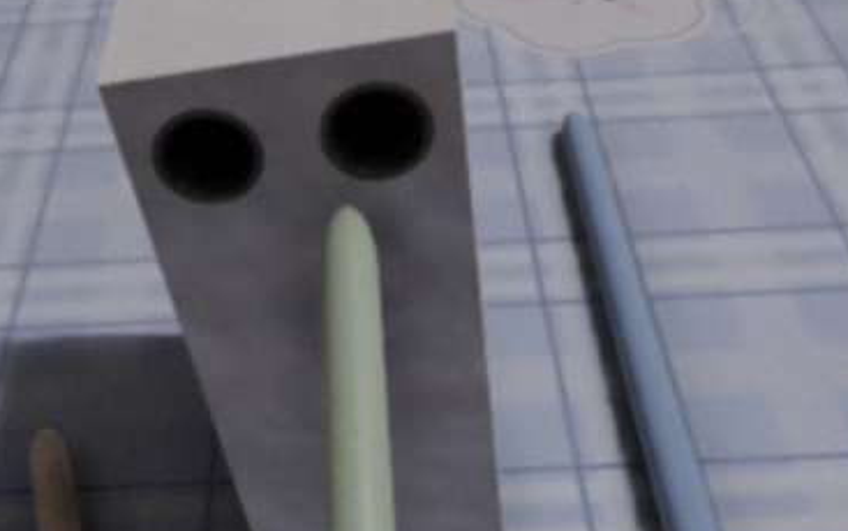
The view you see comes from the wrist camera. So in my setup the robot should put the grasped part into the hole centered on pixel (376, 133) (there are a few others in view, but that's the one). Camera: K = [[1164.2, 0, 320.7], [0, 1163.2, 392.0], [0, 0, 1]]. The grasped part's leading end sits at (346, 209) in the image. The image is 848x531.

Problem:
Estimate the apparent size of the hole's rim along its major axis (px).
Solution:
97 px
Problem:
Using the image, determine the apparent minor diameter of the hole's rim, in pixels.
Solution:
83 px
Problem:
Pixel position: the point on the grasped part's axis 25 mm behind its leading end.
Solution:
(356, 445)
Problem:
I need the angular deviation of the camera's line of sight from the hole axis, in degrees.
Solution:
33°
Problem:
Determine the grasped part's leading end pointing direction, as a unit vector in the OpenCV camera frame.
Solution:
[-0.02, -0.86, 0.51]
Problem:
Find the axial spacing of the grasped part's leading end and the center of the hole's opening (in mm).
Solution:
1.6 mm
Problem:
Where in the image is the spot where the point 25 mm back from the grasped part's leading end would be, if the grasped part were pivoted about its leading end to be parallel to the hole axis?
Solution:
(352, 402)
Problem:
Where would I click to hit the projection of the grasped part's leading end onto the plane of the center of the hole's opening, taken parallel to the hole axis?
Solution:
(346, 198)
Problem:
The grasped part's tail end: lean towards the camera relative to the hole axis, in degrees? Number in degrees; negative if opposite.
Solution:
-14
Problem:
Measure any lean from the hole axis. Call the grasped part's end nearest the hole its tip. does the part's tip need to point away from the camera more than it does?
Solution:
yes
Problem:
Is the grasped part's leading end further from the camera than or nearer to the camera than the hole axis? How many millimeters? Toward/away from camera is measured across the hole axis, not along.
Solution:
Further, 7.0 mm
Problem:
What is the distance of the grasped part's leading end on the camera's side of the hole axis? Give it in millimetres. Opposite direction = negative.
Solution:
-7.0
